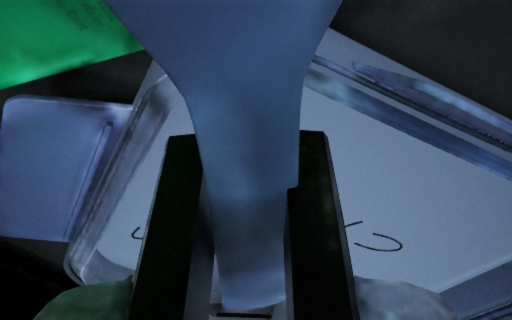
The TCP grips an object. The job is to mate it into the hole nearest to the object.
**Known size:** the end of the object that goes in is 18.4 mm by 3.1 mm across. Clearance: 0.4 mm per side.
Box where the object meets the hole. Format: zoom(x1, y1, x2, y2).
zoom(160, 150, 330, 320)
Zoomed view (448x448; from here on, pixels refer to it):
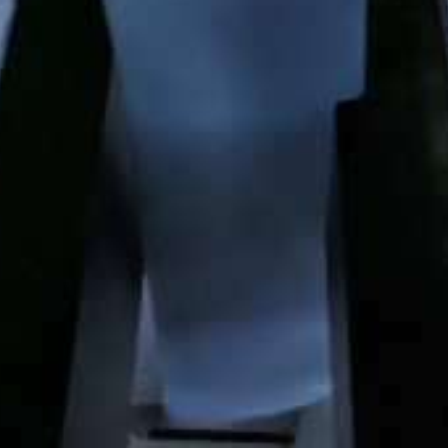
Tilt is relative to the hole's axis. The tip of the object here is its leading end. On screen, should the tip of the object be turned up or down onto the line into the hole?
up
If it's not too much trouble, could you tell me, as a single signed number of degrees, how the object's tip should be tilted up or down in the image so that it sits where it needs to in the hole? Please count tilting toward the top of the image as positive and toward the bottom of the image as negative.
+5°
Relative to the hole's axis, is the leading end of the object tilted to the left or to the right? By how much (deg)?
0°
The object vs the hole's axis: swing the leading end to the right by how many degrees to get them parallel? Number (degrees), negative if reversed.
0
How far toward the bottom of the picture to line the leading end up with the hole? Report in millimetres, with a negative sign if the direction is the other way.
+0.8
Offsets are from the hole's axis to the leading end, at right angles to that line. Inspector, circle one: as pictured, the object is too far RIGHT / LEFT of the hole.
Right
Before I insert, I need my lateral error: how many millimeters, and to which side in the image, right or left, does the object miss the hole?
4.7 mm, right
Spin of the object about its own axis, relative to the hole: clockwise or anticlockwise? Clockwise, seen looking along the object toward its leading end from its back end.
Anticlockwise
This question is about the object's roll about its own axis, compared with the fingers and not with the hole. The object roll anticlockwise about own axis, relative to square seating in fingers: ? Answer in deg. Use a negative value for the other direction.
+10
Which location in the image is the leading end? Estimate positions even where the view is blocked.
(255, 405)
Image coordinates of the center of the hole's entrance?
(214, 423)
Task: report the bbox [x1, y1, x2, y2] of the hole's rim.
[128, 402, 300, 444]
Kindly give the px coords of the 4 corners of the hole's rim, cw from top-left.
(130, 402), (300, 408), (299, 444), (128, 438)
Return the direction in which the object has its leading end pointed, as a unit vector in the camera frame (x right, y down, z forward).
[0.02, 0.47, 0.88]
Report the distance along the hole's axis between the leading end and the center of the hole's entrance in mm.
Can't tell exactly when looking along the axis: probably 0 to 14 mm. A look from the side would settle it.
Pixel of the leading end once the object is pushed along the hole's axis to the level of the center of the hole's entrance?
(255, 415)
